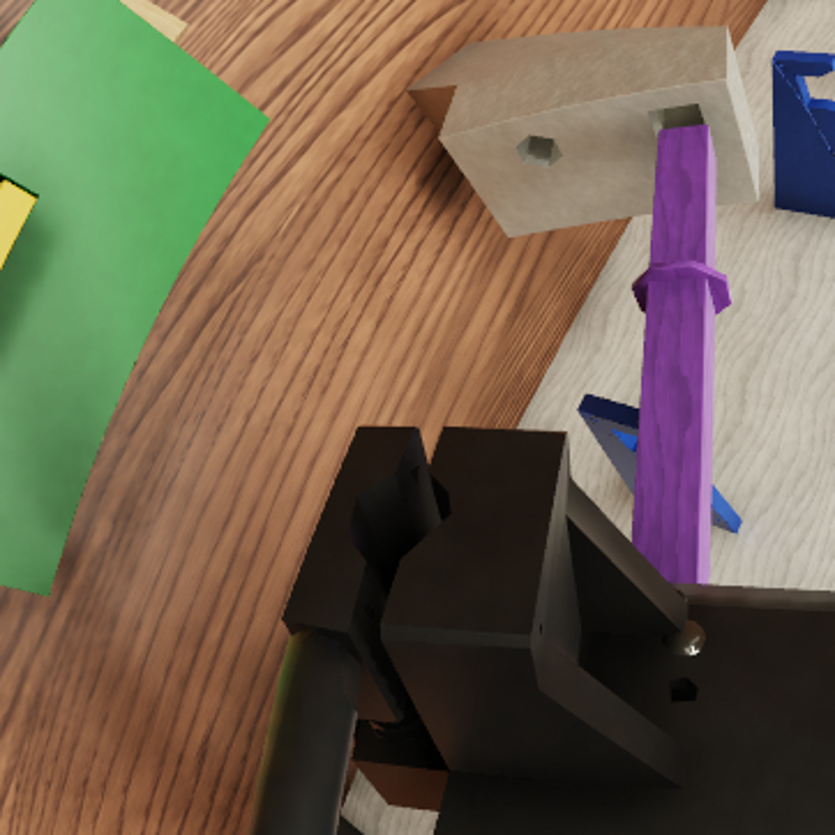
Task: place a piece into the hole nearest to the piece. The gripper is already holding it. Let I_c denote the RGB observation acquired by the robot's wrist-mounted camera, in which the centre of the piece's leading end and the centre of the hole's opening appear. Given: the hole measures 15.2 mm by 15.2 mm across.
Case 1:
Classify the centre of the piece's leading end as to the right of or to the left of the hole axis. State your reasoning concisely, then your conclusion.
Leading end at [687, 144], hole at [679, 126]
Gap along the axis ≈ 8.3 mm
Pushed straight in, it lands at [689, 125]
Its miss has a component of 9.8 px right
Scale that way ≈ 3.46 px/mm
Offset = 9.8 / 3.46 = 2.8 mm
Final answer: right
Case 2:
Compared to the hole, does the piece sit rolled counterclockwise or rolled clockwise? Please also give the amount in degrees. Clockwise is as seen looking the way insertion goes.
clockwise, 3 degrees
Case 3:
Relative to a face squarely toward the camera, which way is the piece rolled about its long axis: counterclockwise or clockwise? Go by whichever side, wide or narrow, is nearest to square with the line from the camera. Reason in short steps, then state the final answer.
Across its leading end, its midline runs from [663, 146] to [712, 141]
Square to the camera, that would run from [663, 143] to [712, 145]
So it's rolled about 12° counterclockwise
Final answer: counterclockwise
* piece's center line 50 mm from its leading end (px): [682, 277]
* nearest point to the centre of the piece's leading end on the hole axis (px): [677, 144]
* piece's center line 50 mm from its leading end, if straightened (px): [679, 278]
